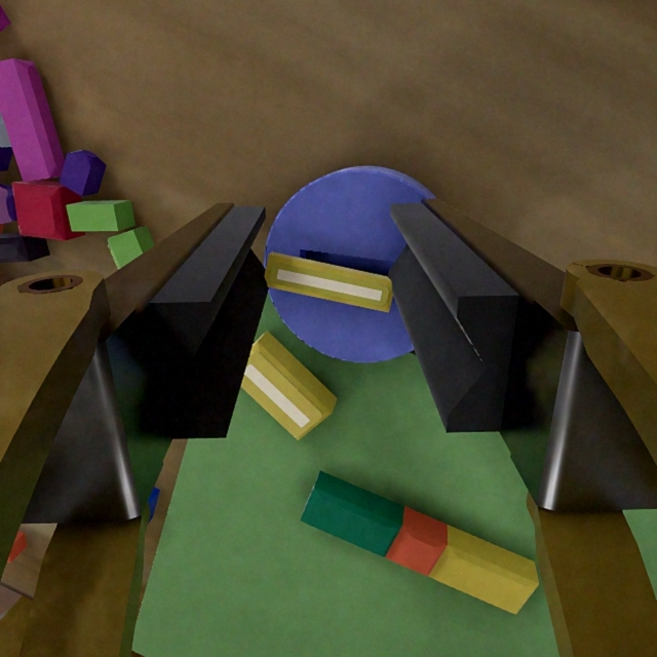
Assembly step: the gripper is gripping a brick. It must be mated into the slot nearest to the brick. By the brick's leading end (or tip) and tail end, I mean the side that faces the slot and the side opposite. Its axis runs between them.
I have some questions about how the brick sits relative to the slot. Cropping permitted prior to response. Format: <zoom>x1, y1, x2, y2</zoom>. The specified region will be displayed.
<zoom>180, 120, 480, 420</zoom>
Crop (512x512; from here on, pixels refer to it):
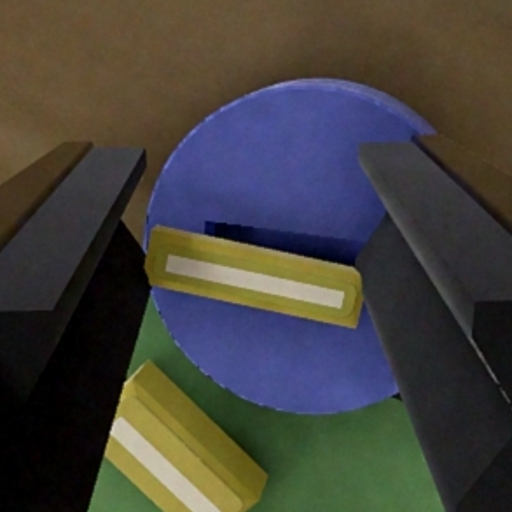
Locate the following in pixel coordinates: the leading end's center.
(254, 272)
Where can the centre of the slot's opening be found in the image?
(304, 261)
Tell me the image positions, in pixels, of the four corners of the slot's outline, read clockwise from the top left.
(205, 220), (412, 248), (404, 303), (201, 274)
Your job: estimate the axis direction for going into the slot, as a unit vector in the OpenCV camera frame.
[0.20, -0.36, 0.91]
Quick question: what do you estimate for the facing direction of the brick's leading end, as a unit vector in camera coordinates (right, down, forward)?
[-0.02, -0.21, 0.98]
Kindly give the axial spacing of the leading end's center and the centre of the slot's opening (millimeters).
6 mm
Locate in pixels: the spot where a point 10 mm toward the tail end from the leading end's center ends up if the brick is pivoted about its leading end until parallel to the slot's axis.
(240, 290)
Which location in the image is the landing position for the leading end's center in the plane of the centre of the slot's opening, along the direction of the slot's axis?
(260, 262)
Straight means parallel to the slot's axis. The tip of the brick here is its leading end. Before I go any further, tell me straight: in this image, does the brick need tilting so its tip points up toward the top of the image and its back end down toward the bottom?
Yes
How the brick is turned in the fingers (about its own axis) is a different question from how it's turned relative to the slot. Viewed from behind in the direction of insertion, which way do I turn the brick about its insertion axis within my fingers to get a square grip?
Anticlockwise
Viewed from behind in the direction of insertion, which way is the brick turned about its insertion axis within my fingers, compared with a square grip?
Clockwise
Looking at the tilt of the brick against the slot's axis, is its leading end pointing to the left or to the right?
Left
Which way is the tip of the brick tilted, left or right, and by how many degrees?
Left, 12 degrees
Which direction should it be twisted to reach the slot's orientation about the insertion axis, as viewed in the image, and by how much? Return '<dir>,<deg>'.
counterclockwise,6
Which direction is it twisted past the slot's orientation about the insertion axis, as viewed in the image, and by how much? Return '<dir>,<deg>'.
clockwise,6
